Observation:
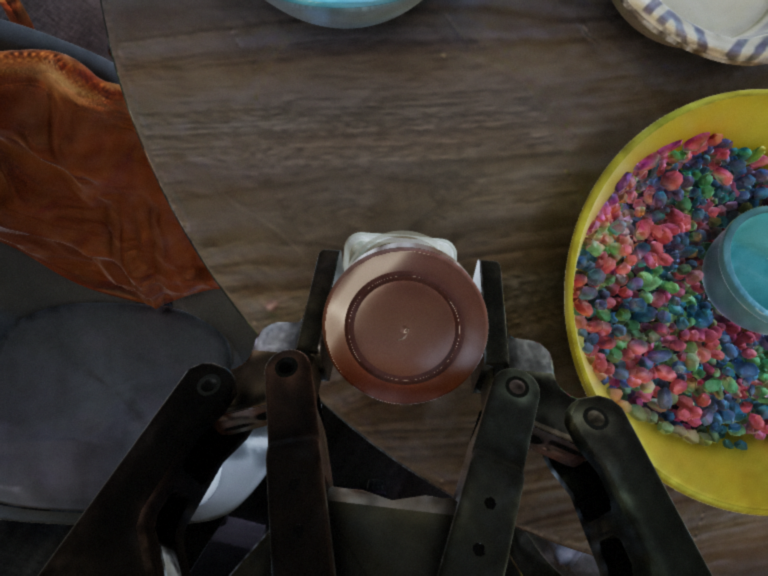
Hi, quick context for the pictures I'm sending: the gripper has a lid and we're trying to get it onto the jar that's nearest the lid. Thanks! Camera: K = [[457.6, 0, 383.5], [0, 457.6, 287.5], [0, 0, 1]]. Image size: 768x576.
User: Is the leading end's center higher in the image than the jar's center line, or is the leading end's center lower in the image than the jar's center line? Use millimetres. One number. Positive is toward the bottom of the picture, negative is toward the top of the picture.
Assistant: 7.9
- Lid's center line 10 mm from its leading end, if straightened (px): [408, 317]
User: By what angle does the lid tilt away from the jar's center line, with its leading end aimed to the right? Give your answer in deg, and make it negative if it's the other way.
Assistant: 6
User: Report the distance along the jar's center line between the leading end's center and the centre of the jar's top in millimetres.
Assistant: Can't tell exactly from nearly end-on: about 6 to 21 mm. A look from the side would help.
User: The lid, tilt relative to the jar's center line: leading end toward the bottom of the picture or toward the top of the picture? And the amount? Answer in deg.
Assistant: Up, 15°
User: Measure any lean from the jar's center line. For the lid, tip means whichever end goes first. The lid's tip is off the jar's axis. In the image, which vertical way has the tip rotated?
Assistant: Up
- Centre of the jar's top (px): [403, 290]
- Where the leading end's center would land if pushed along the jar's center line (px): [401, 315]
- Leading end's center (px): [404, 316]
